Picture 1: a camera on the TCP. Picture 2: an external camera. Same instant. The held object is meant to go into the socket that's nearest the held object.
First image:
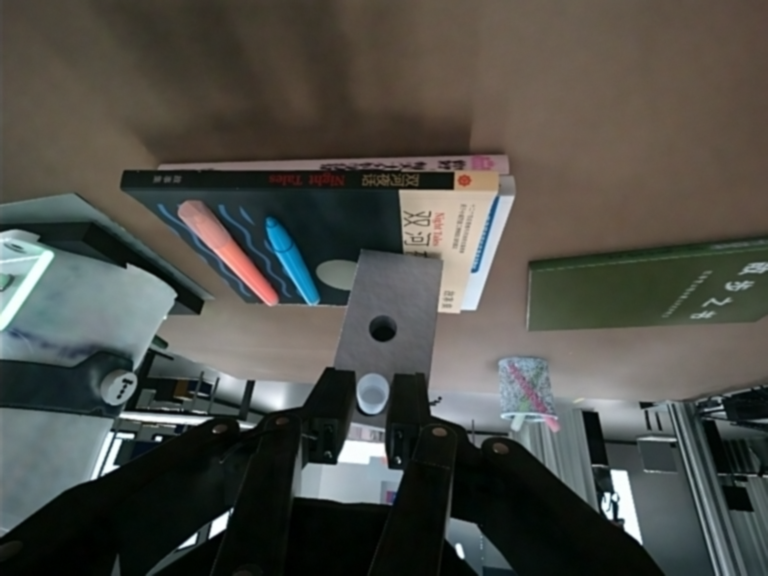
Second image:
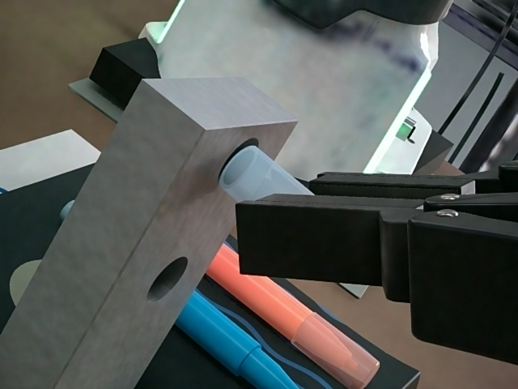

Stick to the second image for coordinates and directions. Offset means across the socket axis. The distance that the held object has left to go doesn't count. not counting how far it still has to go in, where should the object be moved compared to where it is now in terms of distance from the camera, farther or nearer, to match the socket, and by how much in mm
farther, 1.6 mm
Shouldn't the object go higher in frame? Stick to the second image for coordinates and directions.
Yes
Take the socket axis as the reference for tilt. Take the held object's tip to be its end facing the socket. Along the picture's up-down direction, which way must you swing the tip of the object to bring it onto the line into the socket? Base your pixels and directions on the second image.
Downward
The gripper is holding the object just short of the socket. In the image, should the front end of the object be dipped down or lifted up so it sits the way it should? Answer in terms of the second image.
down
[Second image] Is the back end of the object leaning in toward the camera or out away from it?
toward
